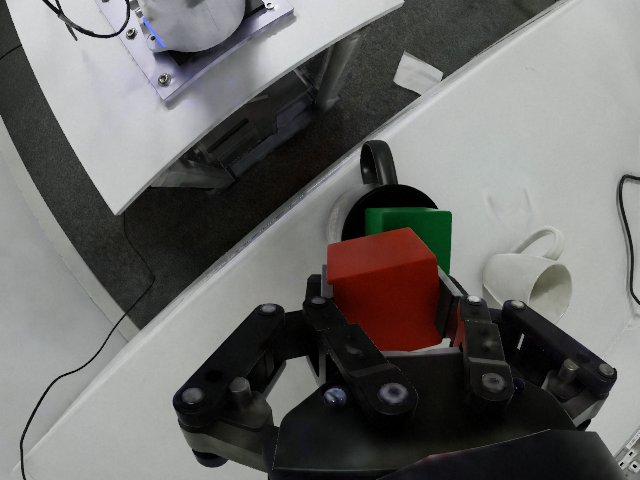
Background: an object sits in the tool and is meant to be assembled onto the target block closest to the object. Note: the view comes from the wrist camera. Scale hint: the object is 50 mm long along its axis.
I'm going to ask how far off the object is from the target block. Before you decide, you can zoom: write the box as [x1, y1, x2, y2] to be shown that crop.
[220, 170, 500, 450]
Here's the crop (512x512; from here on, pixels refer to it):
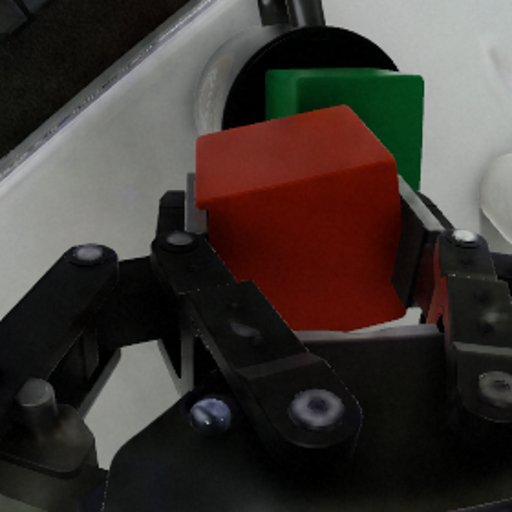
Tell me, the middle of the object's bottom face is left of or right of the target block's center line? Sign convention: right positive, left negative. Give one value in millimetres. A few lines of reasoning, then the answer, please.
Leading end at (284, 188), target block at (363, 145)
Gap along the axis ≈ 10.5 mm
Pushed straight on, it lands at (276, 180)
Its miss has a component of 85.6 px left
Scale that way ≈ 2.68 px/mm
Offset = 85.6 / 2.68 = 31.9 mm
Final answer: -31.9
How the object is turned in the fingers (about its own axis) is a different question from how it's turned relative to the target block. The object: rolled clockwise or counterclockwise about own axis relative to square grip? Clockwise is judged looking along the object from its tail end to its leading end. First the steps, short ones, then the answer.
Across its leading end, its midline runs from (211, 203) to (357, 171)
Square in the fingers, that would run from (209, 187) to (357, 187)
So it's rolled about 14° counterclockwise
Final answer: Counterclockwise
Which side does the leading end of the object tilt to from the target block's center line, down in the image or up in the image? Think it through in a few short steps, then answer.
Leading end at (284, 188)
50 mm back along its center line: (311, 268)
If it were straight, that would be at (336, 239)
The difference has a component of 28.6 px down in the image
At about 3.71 px/mm, that's 28.6 / 3.71 = 7.7 mm
Its tail end leans asin(7.7 / 50) = 9° that way, so its leading end points up in the image
Final answer: Up
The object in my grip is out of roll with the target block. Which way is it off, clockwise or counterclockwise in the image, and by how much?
Counterclockwise, by 12°.
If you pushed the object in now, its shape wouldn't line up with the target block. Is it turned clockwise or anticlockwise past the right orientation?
It's turned anticlockwise past it.
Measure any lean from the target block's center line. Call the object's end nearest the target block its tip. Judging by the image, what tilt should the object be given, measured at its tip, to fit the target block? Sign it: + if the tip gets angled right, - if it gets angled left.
-7°
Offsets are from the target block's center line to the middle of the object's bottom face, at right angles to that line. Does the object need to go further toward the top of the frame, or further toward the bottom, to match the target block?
Further toward the top
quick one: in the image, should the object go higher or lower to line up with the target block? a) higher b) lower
a
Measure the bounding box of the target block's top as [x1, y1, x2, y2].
[296, 75, 426, 217]
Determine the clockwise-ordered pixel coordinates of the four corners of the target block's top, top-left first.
(297, 77), (426, 75), (420, 206), (296, 217)
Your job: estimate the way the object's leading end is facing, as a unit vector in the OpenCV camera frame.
[0.02, -0.31, 0.95]
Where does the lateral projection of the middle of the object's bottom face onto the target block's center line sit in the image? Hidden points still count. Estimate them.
(375, 151)
